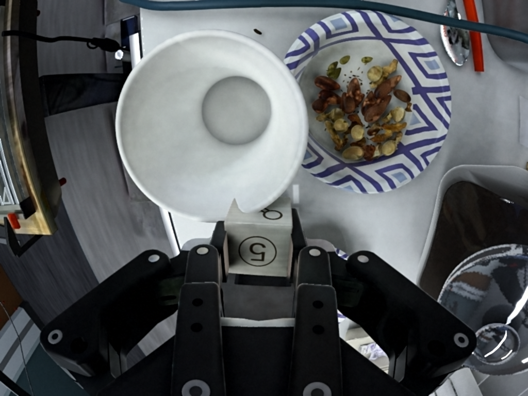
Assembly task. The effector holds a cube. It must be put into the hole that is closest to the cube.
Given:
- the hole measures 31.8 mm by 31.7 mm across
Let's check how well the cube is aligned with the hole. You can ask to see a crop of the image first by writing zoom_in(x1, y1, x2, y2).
zoom_in(190, 200, 330, 340)
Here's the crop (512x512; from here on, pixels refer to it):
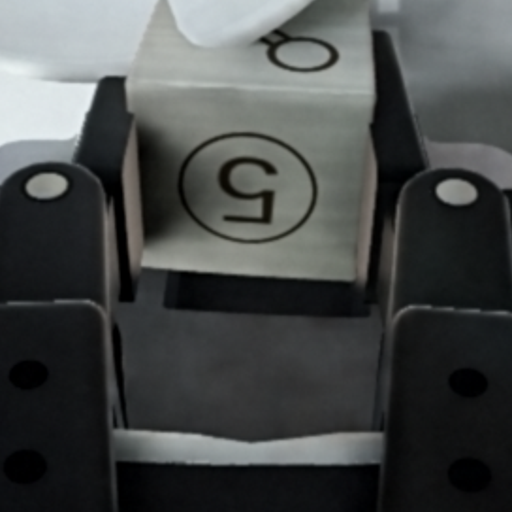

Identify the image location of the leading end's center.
(254, 209)

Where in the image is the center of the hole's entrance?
(268, 247)

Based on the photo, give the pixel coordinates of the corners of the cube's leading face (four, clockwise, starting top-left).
(170, 145), (354, 156), (356, 283), (136, 268)

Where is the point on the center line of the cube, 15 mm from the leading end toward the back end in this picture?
(256, 126)

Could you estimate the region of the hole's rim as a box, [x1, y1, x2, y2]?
[161, 185, 371, 318]

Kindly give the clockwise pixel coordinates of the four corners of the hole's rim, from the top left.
(181, 185), (358, 193), (371, 318), (161, 308)

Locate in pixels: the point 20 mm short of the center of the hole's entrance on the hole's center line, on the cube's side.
(274, 148)

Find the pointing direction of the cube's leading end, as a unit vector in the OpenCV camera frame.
[-0.03, 0.90, 0.43]

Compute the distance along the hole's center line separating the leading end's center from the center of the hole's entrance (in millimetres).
13.8

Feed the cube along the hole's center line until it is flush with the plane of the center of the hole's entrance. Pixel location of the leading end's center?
(251, 276)

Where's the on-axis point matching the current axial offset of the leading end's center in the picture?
(272, 181)

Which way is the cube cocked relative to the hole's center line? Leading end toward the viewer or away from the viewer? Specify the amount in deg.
1° away

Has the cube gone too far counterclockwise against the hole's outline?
No

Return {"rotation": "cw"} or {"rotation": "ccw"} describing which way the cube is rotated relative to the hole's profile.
{"rotation": "cw"}

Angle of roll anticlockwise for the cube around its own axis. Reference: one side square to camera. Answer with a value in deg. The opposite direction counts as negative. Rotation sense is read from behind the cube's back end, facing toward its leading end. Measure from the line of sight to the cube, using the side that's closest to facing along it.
-4

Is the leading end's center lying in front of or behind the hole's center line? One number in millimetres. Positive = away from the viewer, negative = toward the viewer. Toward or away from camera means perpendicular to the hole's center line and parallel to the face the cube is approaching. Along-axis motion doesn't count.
-7.4

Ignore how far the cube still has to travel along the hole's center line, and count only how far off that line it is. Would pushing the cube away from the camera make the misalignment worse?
No

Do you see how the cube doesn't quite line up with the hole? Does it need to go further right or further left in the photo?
It needs to go further right.

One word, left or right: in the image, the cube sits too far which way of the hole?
left

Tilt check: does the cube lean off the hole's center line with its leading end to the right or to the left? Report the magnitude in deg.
1° right
